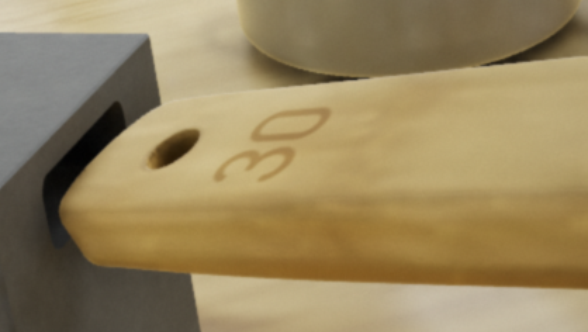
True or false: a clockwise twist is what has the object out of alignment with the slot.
False
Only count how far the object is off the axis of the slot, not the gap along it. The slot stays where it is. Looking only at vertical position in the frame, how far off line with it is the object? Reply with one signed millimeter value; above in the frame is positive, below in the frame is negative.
-1.1 mm
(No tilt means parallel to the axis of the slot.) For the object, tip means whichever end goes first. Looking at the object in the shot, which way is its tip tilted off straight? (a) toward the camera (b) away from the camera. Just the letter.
b
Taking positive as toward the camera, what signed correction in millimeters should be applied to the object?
-1.5 mm
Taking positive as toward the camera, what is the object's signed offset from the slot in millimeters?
+1.5 mm
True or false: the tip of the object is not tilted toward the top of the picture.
True
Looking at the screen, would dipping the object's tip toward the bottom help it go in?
No
